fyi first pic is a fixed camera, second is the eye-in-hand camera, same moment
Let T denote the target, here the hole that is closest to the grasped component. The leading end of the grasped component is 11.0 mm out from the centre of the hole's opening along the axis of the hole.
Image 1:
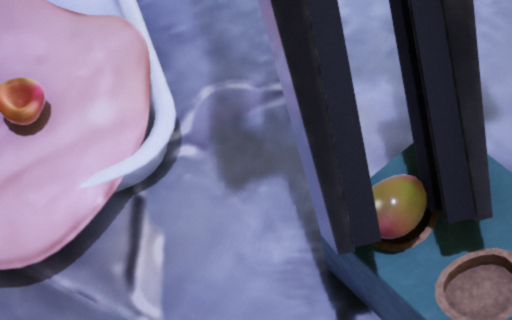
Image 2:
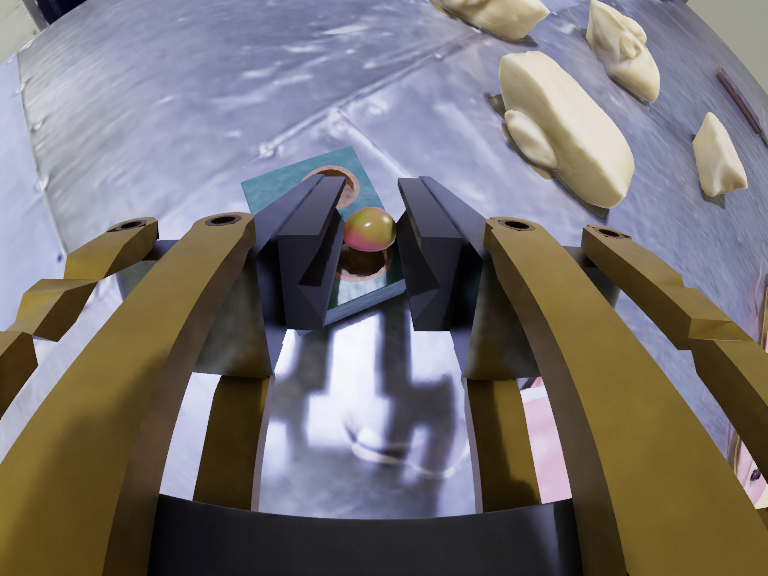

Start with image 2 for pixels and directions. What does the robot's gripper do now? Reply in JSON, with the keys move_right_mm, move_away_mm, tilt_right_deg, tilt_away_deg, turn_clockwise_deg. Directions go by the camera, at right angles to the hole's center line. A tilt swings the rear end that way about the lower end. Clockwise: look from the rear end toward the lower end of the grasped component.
{"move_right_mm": -1.1, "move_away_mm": -5.1, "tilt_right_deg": -8, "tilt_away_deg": -5, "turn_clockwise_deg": 0}
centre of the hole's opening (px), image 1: (398, 213)
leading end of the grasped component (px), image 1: (394, 209)
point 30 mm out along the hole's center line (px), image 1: (394, 155)
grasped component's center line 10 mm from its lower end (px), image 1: (388, 193)
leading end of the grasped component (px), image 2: (368, 233)
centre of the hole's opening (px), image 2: (359, 256)
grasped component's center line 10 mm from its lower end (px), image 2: (375, 220)
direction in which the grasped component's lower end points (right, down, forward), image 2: [-0.30, 0.32, 0.90]
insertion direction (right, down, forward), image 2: [-0.15, 0.27, 0.95]
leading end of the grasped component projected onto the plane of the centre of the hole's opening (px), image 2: (365, 245)
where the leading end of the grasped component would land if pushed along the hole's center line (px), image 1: (396, 228)

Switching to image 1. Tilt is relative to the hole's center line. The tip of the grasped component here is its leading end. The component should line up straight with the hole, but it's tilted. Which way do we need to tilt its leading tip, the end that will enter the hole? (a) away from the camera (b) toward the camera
b
